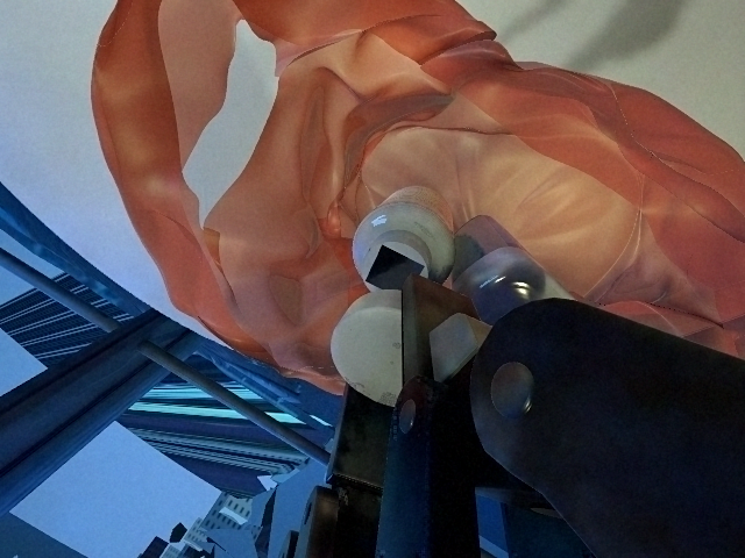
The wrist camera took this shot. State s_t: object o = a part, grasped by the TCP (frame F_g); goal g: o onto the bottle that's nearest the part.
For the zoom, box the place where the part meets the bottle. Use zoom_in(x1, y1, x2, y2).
zoom_in(280, 190, 540, 450)
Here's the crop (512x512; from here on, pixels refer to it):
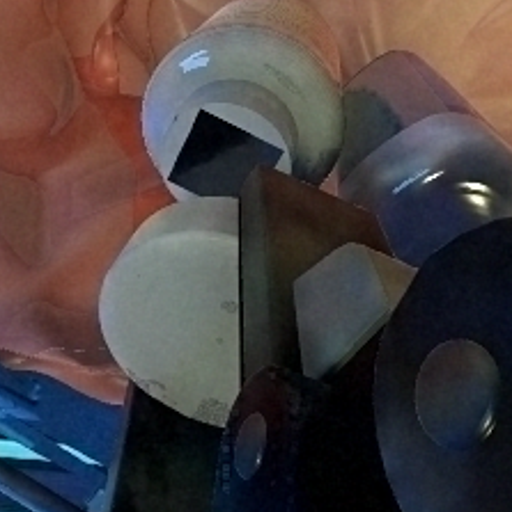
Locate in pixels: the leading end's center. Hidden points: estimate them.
(227, 296)
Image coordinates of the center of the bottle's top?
(222, 166)
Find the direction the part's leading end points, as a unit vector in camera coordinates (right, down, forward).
[0.28, -0.42, 0.86]
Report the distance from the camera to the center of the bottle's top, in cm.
11.4 cm
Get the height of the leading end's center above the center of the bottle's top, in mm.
35.2
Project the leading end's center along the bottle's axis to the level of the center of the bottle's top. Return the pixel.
(253, 197)
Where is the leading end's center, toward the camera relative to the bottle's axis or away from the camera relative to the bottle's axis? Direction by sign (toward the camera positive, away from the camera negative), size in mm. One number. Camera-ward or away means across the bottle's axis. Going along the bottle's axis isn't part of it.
-5.6
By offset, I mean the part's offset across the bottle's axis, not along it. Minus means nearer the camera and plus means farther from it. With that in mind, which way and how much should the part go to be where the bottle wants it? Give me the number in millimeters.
-5.6 mm
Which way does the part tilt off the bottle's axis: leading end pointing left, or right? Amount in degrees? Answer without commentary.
2 degrees right
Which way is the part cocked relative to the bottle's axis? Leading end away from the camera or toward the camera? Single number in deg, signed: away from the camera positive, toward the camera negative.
2
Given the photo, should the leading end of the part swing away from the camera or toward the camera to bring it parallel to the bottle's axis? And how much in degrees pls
2 degrees toward
